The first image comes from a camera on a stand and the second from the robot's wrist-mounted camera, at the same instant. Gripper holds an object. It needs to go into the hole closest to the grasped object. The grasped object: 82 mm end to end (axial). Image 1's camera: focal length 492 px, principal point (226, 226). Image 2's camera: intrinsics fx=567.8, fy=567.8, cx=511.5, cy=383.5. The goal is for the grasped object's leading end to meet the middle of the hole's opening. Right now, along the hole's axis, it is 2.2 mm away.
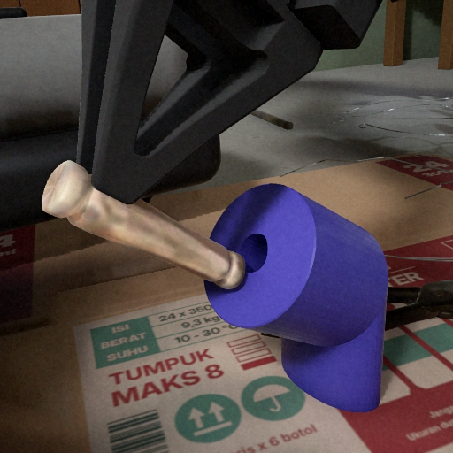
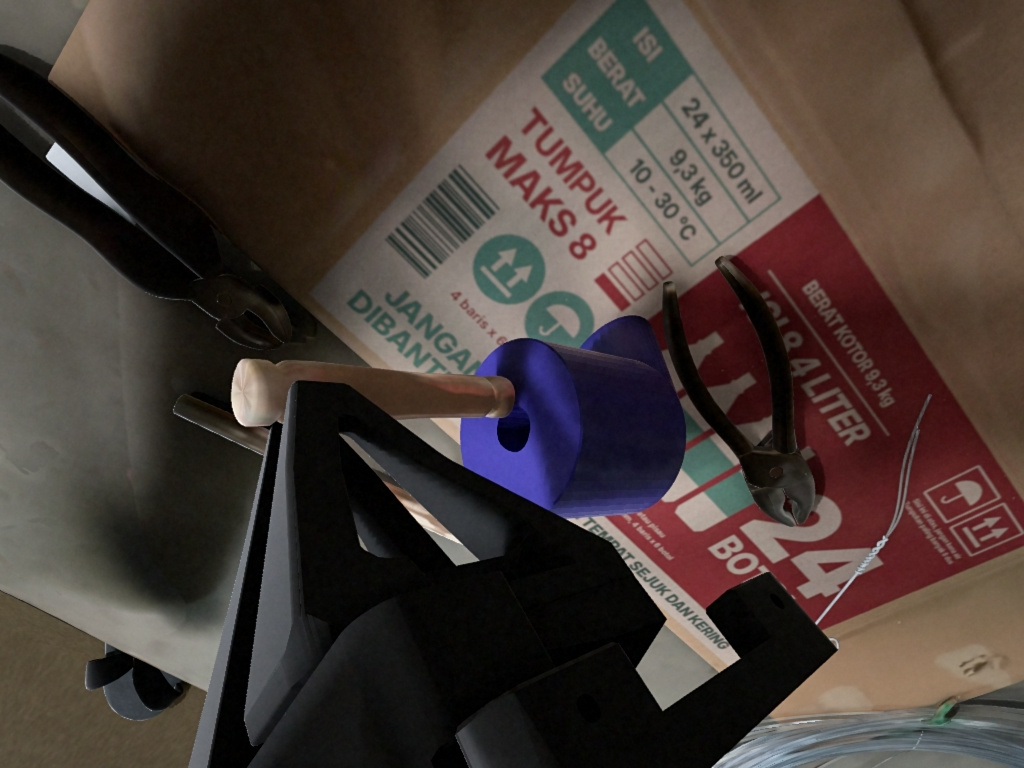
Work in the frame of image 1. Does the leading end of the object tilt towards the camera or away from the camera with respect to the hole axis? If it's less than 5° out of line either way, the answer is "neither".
neither
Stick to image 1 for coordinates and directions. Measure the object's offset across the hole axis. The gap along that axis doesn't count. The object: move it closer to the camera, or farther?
Closer
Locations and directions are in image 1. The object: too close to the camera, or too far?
Too far
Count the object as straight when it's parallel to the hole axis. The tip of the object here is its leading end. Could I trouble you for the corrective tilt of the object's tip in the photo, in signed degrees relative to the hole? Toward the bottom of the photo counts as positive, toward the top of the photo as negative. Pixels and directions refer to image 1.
-6°
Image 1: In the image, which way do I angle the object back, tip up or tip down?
Tip up
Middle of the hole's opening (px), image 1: (253, 252)
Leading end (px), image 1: (233, 272)
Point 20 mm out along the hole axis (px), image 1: (218, 239)
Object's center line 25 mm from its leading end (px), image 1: (190, 251)
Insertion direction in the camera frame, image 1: [0.70, 0.29, 0.65]
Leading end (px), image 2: (500, 396)
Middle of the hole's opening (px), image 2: (513, 428)
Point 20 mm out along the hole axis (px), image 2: (463, 424)
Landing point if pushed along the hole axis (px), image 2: (505, 397)
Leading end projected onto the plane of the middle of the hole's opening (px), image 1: (236, 273)
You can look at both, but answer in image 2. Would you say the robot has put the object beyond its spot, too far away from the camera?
Yes
